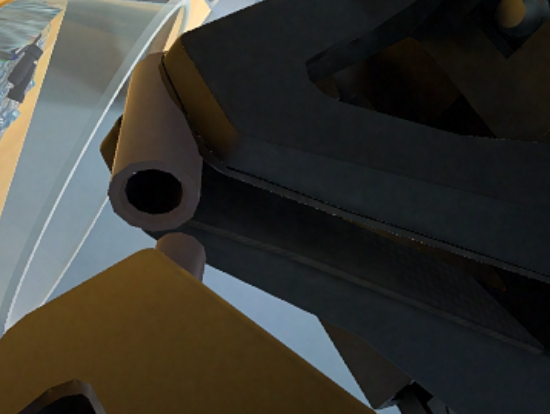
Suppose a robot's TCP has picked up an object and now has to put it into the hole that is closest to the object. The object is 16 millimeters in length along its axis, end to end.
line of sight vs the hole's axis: 38°
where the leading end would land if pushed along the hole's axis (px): [185, 199]
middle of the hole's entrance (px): [153, 196]
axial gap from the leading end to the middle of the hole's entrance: 7.7 mm
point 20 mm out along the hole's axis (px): [130, 359]
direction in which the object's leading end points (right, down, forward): [0.16, -0.48, 0.86]
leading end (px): [179, 254]
